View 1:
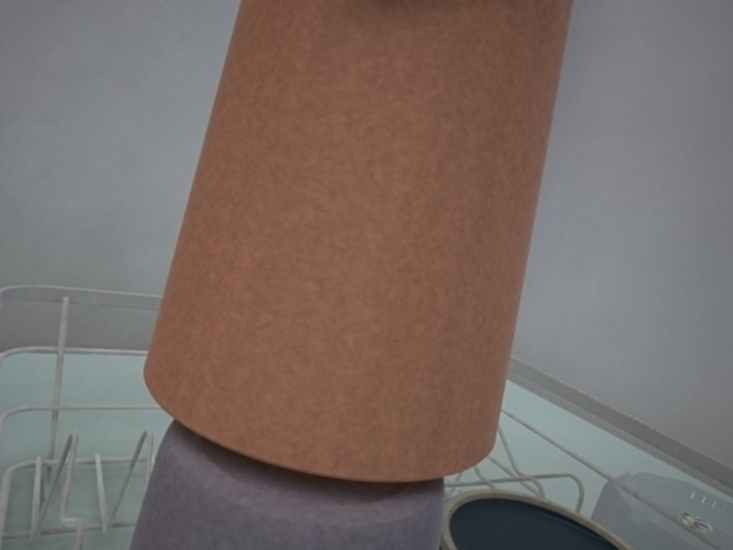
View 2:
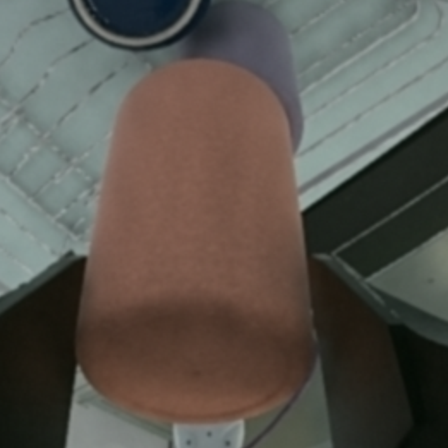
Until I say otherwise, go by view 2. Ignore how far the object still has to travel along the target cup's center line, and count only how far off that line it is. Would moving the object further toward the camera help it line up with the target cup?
Yes

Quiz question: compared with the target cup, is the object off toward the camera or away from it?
Away from it

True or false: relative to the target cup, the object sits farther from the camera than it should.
True

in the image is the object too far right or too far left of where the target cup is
too far left

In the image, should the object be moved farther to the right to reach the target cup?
Yes

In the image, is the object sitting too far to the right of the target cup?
No
